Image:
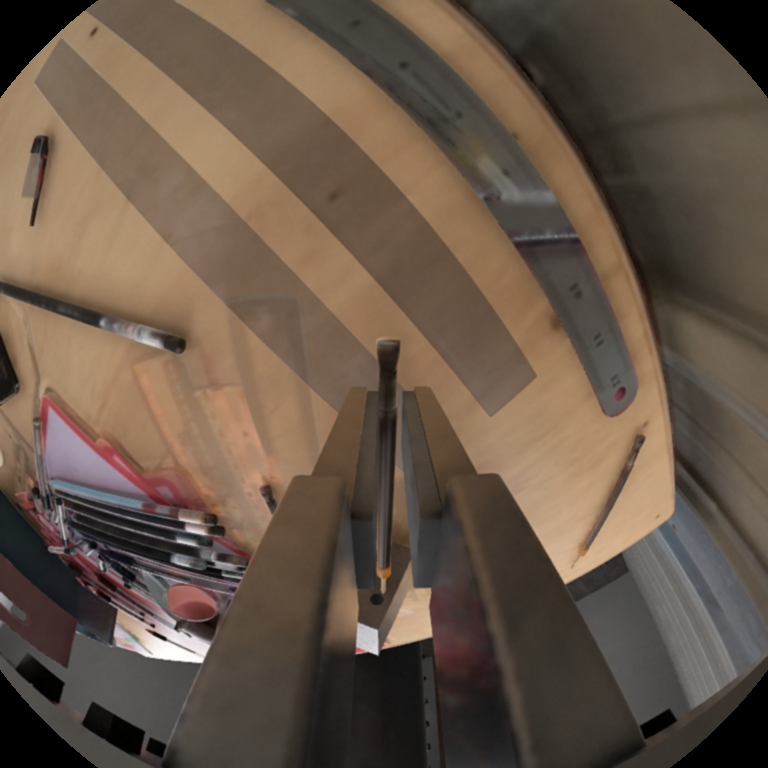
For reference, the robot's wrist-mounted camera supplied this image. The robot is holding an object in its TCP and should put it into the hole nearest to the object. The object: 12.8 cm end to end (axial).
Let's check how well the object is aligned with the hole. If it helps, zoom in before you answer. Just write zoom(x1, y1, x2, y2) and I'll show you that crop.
zoom(320, 530, 420, 630)
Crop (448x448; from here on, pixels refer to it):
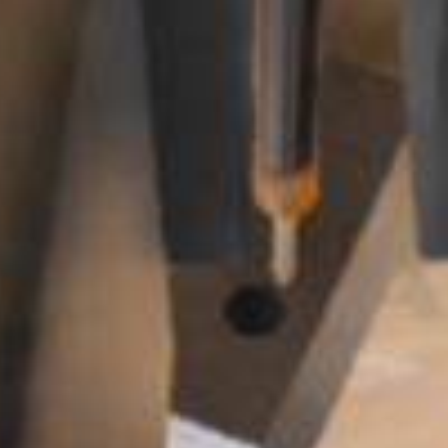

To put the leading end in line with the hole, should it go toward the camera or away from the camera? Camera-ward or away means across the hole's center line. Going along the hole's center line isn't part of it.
Toward

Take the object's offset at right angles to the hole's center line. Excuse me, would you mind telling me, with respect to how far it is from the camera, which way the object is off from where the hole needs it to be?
Too far from the camera

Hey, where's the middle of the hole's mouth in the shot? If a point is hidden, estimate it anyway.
(255, 310)

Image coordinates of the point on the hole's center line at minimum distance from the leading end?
(254, 304)

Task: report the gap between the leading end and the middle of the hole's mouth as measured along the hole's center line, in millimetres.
1.7 mm

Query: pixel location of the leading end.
(283, 282)

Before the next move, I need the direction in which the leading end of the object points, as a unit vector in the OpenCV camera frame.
[-0.01, 0.89, 0.46]

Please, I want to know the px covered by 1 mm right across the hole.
9.1

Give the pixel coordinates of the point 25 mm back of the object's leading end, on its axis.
(286, 174)

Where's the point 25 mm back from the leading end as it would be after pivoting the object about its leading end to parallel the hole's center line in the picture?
(286, 174)

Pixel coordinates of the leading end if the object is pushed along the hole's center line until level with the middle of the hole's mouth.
(283, 288)

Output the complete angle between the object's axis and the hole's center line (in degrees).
0 degrees
